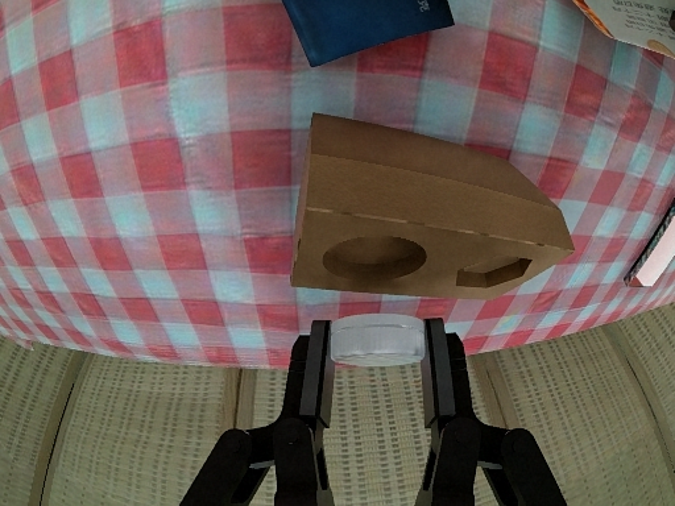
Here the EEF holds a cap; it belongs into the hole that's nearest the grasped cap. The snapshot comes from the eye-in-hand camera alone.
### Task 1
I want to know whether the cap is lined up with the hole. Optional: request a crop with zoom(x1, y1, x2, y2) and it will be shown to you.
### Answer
zoom(230, 190, 460, 420)
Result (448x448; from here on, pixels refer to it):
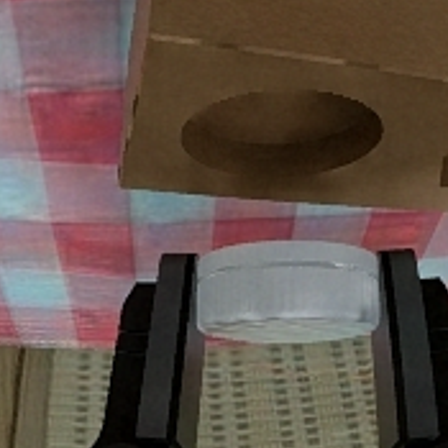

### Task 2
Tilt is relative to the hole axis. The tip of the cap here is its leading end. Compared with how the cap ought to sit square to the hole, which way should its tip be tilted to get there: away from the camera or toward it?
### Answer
Toward it

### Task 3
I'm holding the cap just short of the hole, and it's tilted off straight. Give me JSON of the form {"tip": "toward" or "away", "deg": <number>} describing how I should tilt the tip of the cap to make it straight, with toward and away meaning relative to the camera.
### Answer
{"tip": "toward", "deg": 2}

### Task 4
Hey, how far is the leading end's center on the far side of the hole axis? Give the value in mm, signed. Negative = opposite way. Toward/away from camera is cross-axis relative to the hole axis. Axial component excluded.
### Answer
14.0

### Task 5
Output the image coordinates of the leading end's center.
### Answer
(287, 265)

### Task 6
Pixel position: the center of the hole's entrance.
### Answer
(281, 140)

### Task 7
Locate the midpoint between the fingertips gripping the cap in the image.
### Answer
(288, 300)

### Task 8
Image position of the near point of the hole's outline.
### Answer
(279, 89)

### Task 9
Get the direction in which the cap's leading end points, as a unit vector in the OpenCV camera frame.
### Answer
[0.04, -0.88, 0.48]

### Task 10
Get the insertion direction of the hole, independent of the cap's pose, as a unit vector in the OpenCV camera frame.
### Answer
[0.01, -0.89, 0.45]

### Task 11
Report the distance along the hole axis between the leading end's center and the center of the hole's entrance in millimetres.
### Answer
20.9 mm

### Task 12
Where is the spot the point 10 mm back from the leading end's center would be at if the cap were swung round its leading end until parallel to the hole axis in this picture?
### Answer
(289, 315)

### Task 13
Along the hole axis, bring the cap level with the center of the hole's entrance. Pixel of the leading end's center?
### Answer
(284, 168)
